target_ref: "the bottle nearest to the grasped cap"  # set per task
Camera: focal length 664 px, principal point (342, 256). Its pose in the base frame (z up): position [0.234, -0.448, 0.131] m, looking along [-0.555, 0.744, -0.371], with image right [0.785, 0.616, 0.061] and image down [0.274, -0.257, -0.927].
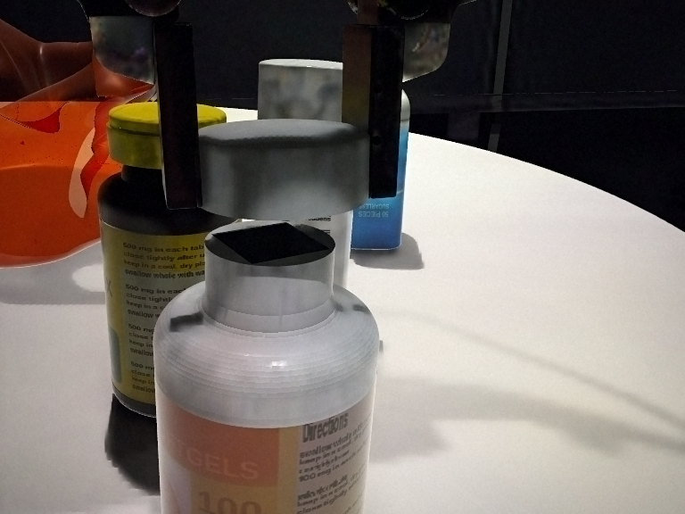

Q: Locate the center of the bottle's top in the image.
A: (270, 241)
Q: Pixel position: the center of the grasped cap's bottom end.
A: (282, 195)
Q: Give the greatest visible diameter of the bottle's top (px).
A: 131
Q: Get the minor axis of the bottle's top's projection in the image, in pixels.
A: 46
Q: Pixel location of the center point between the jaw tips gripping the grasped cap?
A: (279, 196)
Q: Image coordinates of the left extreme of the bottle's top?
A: (204, 239)
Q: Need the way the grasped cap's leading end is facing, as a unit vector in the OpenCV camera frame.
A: [0.00, 0.94, 0.34]
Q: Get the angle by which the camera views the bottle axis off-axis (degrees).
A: 69
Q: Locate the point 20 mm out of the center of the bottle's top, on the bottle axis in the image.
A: (272, 158)
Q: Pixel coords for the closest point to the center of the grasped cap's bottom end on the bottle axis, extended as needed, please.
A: (271, 192)
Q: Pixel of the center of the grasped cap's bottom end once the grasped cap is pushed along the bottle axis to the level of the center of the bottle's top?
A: (281, 245)
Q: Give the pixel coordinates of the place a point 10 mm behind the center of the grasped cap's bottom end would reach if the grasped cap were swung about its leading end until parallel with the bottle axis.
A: (284, 152)
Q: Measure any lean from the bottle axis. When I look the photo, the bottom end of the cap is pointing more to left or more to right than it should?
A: right
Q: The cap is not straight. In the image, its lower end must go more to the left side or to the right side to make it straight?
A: left
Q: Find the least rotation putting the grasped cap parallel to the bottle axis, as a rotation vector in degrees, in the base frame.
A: [-1, 4, 0]
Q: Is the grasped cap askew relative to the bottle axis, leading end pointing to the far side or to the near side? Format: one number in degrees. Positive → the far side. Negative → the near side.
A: -2
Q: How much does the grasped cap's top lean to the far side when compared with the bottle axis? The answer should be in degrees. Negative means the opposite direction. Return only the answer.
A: 2
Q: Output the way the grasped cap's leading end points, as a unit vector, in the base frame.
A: [0.06, 0.01, -1.00]
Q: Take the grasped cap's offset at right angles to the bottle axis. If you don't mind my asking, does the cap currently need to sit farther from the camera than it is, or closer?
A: farther
